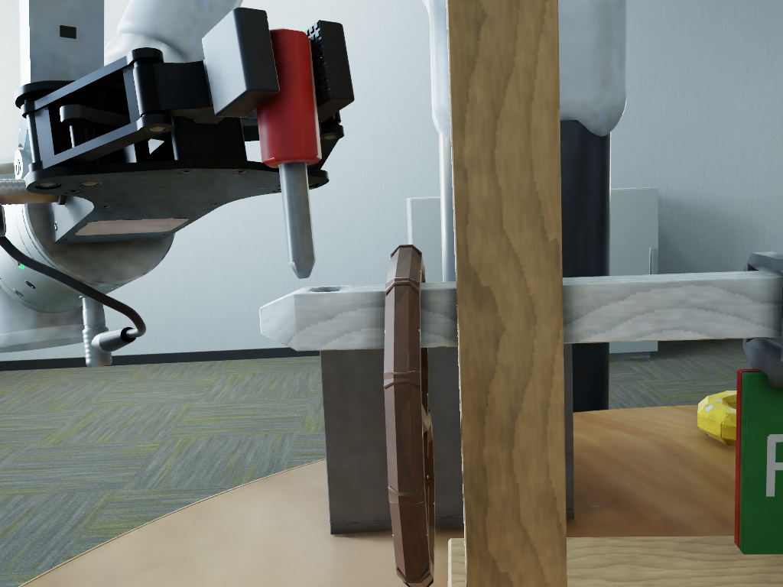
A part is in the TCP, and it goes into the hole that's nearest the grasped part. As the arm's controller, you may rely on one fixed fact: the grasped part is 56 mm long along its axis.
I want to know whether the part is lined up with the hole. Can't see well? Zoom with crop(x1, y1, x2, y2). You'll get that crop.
crop(240, 140, 400, 300)
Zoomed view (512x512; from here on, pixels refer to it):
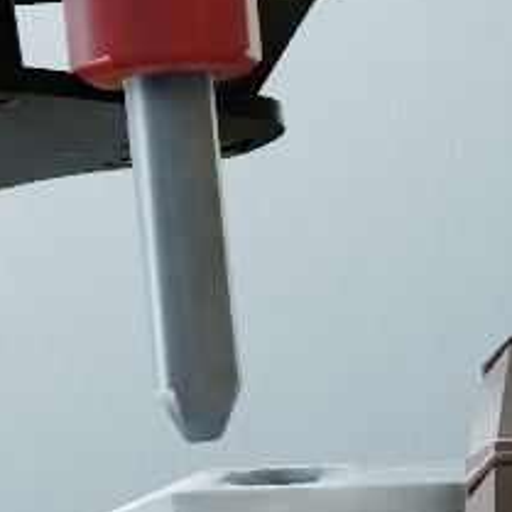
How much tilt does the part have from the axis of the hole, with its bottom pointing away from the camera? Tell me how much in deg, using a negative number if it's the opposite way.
-6
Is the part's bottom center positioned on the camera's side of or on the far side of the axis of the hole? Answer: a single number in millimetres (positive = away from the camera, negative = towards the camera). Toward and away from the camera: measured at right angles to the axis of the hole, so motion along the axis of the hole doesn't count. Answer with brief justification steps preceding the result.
Bottom at [204, 442], hole at [286, 476]
Gap along the axis ≈ 2.5 mm
Pushed straight in, it lands at [206, 476]
Its miss has a component of 5.3 px away from the camera
Scale that way ≈ 1.69 px/mm
Offset = 5.3 / 1.69 = 3.1 mm
Answer: 3.1
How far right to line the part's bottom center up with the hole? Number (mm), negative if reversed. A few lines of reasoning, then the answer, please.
Bottom at [204, 442], hole at [286, 476]
Gap along the axis ≈ 2.5 mm
Pushed straight in, it lands at [206, 476]
Its miss has a component of 79.7 px left
Scale that way ≈ 13.91 px/mm
Offset = 79.7 / 13.91 = 5.7 mm
Answer: 5.7
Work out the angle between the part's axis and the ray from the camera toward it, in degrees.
90°
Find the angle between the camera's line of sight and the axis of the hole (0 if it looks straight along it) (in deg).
83°
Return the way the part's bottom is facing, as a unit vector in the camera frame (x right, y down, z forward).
[0.09, 0.99, 0.04]
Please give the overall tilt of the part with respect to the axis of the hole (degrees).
6°
